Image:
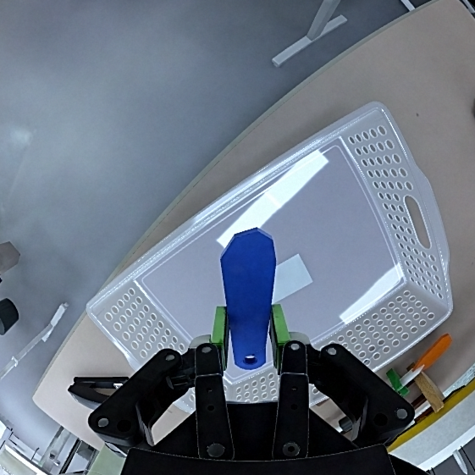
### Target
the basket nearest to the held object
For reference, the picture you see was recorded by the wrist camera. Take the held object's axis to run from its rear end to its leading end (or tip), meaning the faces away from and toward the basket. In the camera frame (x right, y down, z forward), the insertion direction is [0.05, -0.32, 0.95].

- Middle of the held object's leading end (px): (251, 308)
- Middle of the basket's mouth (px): (295, 323)
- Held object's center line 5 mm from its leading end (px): (252, 313)
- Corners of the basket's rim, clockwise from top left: (89, 309), (379, 106), (449, 312), (227, 433)
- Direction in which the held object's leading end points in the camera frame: [0.03, -0.43, 0.90]
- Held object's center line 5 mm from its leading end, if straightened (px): (252, 312)
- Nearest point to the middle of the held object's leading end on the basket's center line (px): (298, 331)
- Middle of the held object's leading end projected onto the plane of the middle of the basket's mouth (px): (251, 300)
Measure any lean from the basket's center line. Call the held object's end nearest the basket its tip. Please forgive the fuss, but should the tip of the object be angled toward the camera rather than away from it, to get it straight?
No
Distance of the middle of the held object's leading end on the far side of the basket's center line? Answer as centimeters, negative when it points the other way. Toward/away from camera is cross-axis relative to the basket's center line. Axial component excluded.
-2.81
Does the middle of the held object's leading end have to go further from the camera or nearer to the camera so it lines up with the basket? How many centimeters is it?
2.81 cm further
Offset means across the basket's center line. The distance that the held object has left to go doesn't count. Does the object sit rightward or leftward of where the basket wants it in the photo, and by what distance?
Leftward, 28.1 mm
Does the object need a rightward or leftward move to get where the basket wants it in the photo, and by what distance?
Rightward, 28.1 mm
